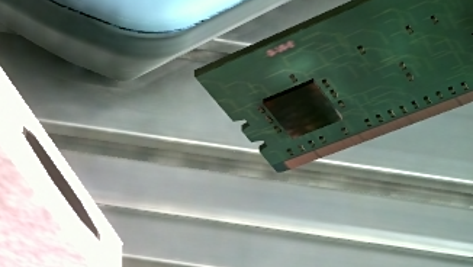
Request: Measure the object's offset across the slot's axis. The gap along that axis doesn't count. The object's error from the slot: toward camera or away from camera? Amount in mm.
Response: Away from camera, 5 mm.
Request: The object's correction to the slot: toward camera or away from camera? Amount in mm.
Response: Toward camera, 5 mm.
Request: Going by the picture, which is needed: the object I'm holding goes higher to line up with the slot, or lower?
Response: lower
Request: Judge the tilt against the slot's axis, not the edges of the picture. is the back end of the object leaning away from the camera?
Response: no
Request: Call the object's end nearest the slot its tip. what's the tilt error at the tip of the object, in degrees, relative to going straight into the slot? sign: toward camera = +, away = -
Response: -8°
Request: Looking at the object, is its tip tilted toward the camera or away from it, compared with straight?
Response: away
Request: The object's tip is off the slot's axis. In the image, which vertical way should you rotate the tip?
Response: Up
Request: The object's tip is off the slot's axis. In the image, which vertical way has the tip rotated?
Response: Down
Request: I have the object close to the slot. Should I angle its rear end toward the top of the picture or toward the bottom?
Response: Bottom
